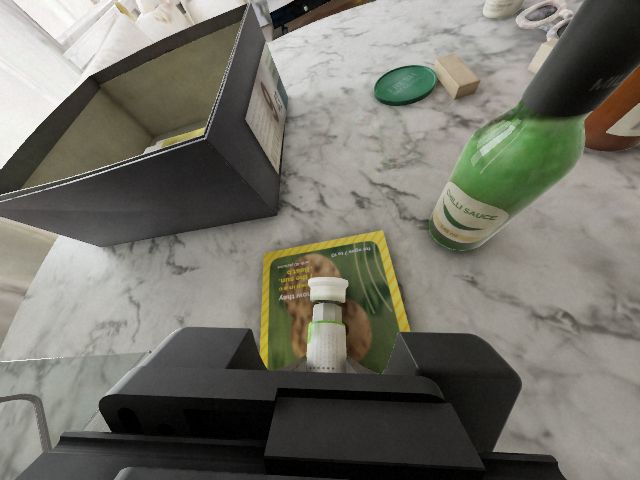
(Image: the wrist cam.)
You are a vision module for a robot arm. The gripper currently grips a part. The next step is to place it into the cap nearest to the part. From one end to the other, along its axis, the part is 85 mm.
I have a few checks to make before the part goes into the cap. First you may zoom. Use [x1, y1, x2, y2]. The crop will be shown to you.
[290, 280, 390, 380]
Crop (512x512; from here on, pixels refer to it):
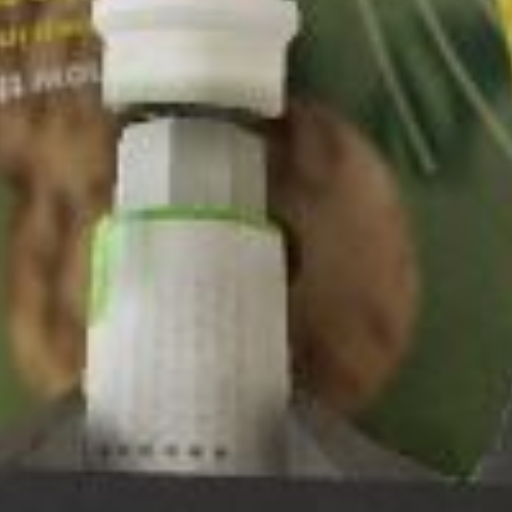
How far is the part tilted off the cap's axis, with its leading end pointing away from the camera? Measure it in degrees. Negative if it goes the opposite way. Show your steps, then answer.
If it were straight, the part would be seen about 87° from end-on
It's seen about 71° from end-on
Its tail end leans 87 - 71 = 16° closer to the camera, so its leading end points farther from the camera
So: 16
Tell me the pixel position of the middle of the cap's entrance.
(192, 111)
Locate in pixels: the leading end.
(190, 143)
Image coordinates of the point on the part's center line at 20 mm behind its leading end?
(188, 276)
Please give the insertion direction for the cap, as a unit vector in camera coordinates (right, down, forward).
[0.04, -0.92, 0.38]
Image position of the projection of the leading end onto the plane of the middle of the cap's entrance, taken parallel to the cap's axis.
(190, 113)
